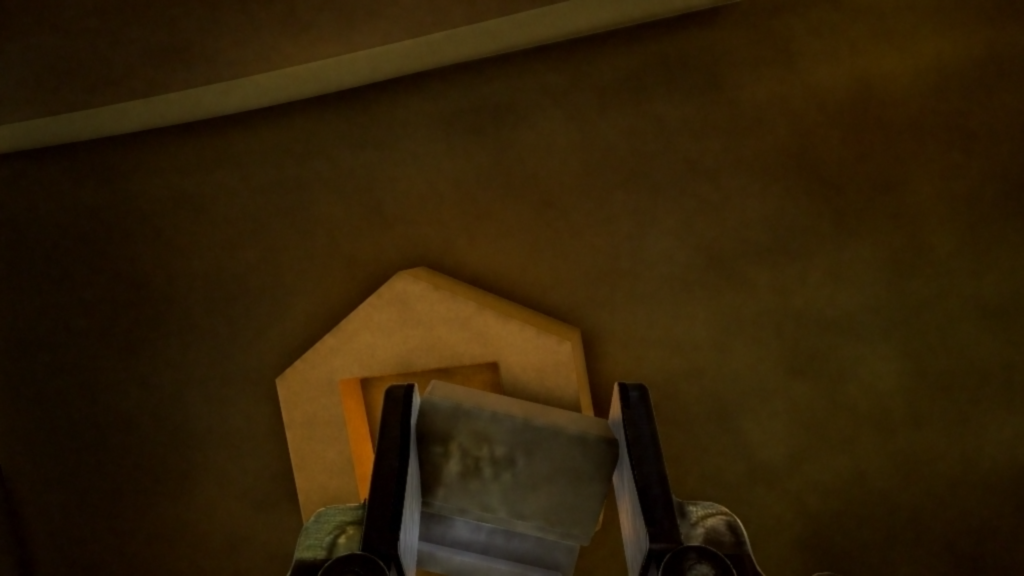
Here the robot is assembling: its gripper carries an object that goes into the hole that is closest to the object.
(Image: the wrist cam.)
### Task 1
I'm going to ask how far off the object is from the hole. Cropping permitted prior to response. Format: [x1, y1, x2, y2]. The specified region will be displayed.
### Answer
[280, 36, 820, 576]
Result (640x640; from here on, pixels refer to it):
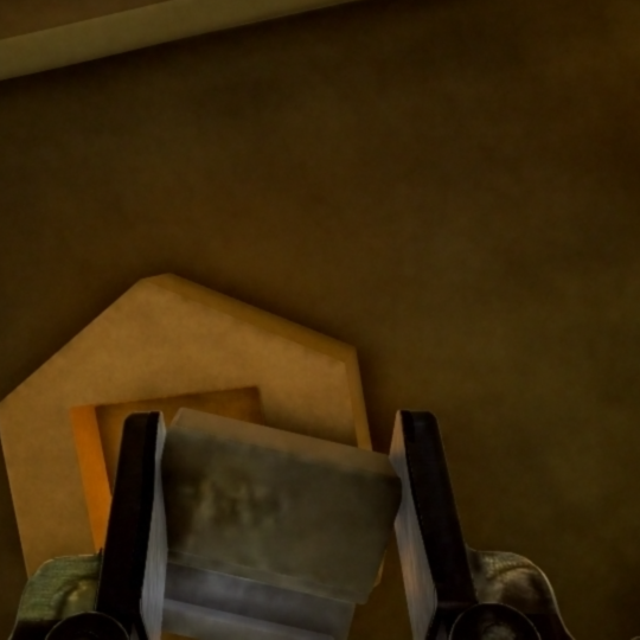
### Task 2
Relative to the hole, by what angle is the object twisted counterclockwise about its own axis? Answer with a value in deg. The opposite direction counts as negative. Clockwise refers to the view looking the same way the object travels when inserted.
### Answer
-23
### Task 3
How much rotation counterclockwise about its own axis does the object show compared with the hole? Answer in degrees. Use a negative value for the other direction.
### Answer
-23
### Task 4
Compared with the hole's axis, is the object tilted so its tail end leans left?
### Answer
No
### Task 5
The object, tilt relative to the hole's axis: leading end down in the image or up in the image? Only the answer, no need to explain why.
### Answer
Down
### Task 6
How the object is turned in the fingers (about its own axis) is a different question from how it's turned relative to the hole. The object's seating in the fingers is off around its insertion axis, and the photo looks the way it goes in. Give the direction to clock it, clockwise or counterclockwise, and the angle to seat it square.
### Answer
counterclockwise, 14°
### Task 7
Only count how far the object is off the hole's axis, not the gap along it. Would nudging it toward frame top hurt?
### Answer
No
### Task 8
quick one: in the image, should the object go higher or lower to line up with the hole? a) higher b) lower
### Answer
a
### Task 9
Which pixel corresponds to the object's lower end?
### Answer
(260, 530)
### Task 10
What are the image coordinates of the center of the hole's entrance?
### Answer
(177, 492)
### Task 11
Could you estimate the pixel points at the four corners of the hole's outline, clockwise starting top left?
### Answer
(68, 407), (257, 383), (291, 580), (103, 591)
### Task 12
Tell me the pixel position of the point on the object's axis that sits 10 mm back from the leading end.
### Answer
(260, 550)
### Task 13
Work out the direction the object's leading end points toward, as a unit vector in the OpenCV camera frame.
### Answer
[-0.01, -0.07, 1.00]
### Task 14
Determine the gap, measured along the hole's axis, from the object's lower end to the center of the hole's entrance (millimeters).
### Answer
10.4
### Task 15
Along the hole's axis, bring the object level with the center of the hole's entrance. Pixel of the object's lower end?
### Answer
(272, 510)
